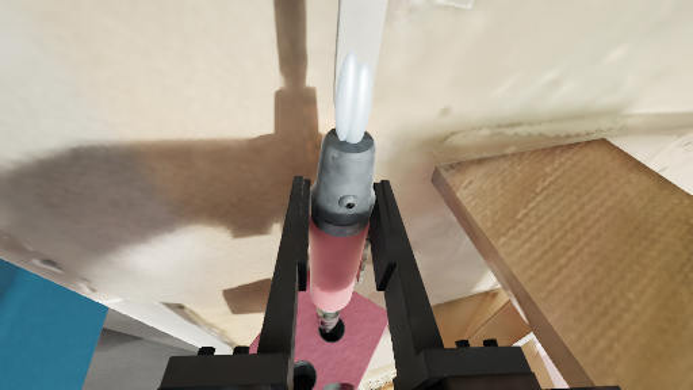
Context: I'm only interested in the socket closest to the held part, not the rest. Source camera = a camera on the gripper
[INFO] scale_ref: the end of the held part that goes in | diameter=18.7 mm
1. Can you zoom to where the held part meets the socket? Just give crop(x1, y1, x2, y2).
crop(270, 250, 410, 390)
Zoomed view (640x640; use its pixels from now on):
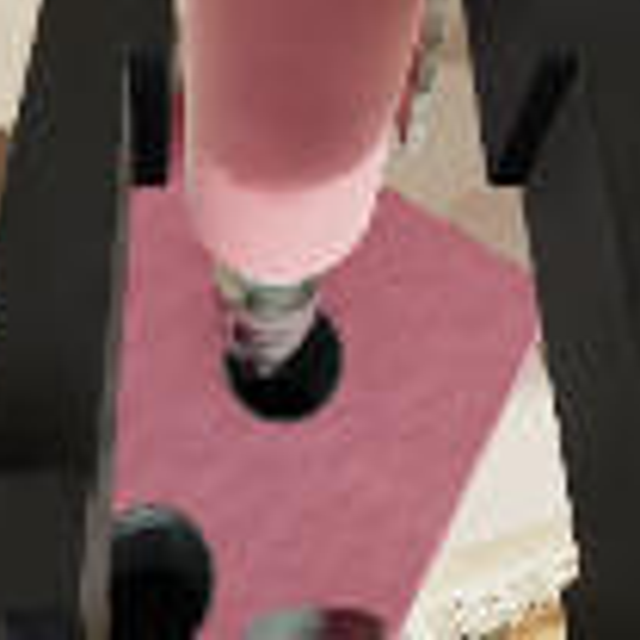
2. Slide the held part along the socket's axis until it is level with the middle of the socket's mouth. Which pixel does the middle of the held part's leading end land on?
[260, 342]
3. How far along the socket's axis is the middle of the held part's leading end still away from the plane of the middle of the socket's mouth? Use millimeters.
Hard to tell at this size: probably 0 to 16 mm. A closer look would help.
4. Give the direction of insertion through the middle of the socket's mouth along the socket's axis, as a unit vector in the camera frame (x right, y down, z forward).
[-0.10, 0.70, 0.70]
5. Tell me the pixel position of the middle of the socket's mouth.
[283, 357]
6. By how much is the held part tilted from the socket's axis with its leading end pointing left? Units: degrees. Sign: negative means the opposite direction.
0
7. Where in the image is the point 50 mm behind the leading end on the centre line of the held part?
[280, 184]
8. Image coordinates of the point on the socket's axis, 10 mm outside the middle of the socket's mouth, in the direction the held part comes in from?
[287, 335]
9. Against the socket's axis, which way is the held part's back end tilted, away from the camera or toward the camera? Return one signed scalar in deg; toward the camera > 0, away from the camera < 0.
0
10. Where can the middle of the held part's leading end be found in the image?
[263, 321]
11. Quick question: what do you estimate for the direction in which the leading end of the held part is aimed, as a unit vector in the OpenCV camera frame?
[-0.10, 0.70, 0.70]
